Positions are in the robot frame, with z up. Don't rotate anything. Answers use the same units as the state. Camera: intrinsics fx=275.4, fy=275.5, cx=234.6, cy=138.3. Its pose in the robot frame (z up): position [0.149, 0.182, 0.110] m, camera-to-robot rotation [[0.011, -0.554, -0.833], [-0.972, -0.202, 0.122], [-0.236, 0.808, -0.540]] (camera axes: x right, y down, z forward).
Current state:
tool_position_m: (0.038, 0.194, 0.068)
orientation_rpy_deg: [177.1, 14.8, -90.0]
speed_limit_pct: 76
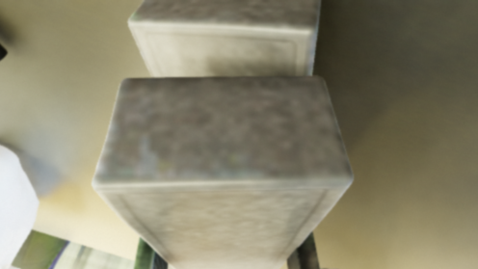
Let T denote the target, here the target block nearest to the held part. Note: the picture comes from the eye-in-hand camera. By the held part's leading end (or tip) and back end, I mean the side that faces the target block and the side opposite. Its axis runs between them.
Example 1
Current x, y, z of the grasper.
(0.038, 0.194, 0.068)
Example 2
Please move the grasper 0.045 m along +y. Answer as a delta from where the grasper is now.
(0.000, 0.045, 0.000)
